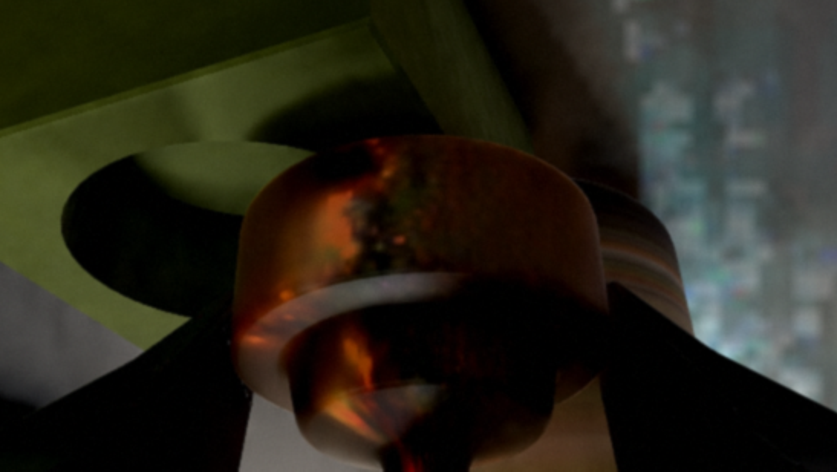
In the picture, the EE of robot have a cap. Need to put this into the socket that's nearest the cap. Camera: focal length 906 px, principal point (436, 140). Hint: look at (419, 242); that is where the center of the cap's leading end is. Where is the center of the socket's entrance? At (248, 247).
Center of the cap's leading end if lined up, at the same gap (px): (247, 256)
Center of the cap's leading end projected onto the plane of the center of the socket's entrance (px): (419, 233)
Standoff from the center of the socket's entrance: 1.7 mm

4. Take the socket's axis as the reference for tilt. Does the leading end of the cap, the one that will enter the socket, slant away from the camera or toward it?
away

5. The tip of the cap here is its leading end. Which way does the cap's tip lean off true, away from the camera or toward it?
Away
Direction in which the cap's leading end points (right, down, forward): [-0.03, -0.78, 0.62]
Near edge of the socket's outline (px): (236, 140)
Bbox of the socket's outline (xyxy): [60, 140, 425, 325]

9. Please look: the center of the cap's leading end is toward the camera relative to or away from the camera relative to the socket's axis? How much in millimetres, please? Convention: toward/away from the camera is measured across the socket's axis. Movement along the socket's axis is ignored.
Toward, 5.5 mm

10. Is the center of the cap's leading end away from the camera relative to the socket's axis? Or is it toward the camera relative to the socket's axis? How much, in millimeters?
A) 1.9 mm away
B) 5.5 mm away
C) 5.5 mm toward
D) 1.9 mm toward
C
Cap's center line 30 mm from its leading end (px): (423, 423)

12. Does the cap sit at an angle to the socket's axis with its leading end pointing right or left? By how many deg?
Right, 1 degree

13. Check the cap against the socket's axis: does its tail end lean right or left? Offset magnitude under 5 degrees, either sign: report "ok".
ok
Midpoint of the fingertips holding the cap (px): (422, 277)
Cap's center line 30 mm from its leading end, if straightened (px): (425, 425)

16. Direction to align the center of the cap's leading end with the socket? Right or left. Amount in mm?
Left, 27.8 mm

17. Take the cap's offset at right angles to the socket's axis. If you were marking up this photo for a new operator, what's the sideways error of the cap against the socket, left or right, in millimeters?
Right, 27.8 mm
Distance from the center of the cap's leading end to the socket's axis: 28.4 mm
